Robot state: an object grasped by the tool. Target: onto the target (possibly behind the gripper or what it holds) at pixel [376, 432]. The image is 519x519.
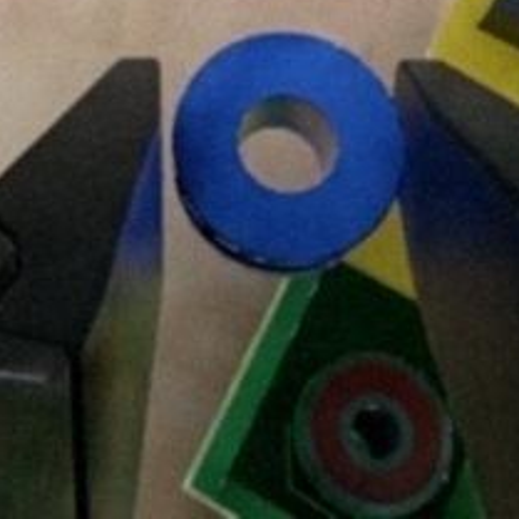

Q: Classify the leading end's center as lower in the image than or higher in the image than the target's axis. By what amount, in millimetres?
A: 21 mm higher
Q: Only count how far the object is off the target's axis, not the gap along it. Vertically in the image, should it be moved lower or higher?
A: Lower
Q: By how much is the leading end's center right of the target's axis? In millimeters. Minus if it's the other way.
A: -15
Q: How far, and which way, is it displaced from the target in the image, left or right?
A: 15 mm left
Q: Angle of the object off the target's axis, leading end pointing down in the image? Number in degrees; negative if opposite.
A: -4.7
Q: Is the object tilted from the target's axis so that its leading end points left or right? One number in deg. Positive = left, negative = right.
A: -1.8
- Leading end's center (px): (276, 171)
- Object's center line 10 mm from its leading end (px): (284, 151)
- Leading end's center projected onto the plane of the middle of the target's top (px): (243, 258)
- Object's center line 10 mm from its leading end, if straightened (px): (287, 142)
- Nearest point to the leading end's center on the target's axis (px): (466, 405)
